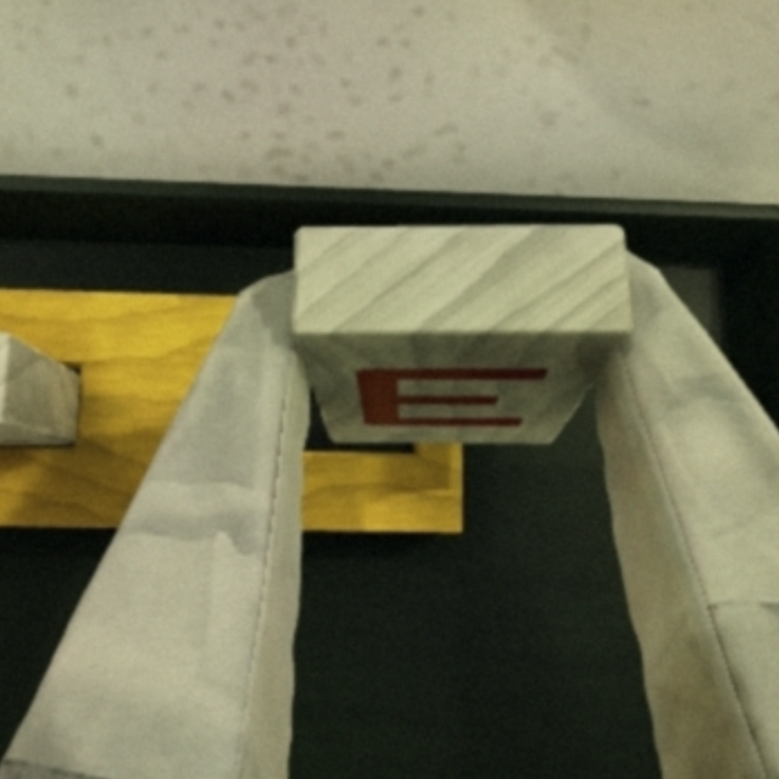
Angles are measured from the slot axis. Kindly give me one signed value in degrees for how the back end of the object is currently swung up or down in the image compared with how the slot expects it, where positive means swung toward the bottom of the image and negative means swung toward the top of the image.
-8°

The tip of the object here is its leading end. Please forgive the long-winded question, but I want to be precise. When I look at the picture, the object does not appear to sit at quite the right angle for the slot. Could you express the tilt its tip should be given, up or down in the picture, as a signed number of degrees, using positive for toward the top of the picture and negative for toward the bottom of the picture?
+8°

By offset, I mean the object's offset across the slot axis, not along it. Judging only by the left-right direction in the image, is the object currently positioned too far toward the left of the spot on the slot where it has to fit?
No

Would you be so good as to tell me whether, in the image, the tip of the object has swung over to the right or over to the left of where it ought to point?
It has swung 7° over to the right.
